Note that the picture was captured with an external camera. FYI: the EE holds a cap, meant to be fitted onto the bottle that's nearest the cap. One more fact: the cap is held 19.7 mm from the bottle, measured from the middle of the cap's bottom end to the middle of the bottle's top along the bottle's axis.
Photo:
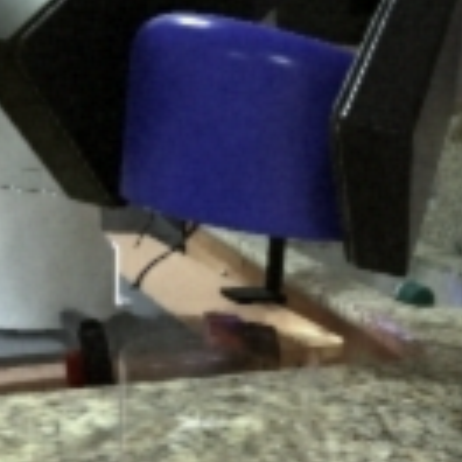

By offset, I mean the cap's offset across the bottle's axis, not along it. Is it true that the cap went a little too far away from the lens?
No
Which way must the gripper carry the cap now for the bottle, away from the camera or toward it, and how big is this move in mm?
Away from the camera, 2.9 mm.
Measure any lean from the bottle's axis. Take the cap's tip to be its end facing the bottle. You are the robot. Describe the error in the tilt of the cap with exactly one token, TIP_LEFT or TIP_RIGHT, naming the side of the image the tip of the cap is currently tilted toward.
TIP_LEFT
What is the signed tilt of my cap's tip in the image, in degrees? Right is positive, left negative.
-3°
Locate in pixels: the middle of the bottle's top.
(224, 352)
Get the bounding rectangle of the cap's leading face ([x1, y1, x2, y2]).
[121, 190, 381, 243]
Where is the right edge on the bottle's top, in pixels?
(317, 355)
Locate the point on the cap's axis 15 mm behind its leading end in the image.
(275, 92)
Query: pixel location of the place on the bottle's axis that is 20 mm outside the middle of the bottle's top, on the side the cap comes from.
(232, 207)
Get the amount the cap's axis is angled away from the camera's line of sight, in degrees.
82°
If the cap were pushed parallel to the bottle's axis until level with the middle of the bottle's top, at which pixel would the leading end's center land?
(251, 360)
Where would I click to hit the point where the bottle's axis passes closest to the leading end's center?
(231, 209)
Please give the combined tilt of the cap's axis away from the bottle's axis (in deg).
3°
